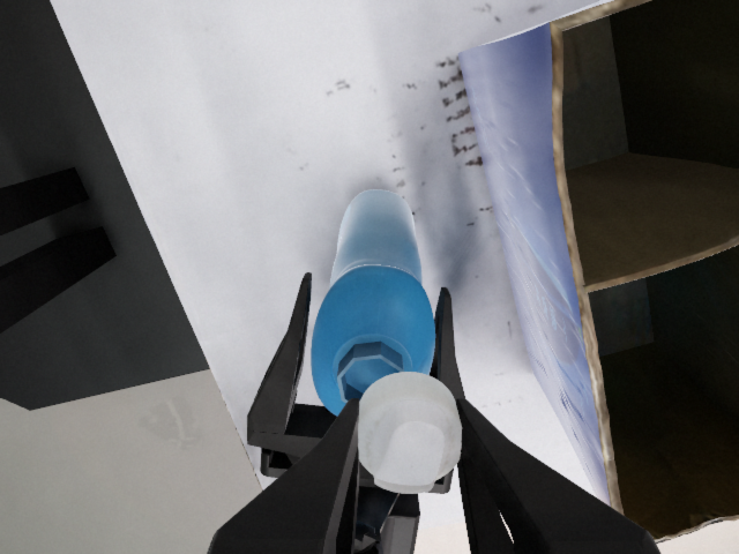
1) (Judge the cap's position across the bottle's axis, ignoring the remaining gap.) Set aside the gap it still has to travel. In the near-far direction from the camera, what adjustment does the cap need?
Move it farther from the camera.
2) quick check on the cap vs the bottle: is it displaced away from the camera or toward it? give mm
toward the camera, 6.5 mm
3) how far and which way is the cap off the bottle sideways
12.0 mm right
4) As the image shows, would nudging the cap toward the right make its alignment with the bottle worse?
Yes
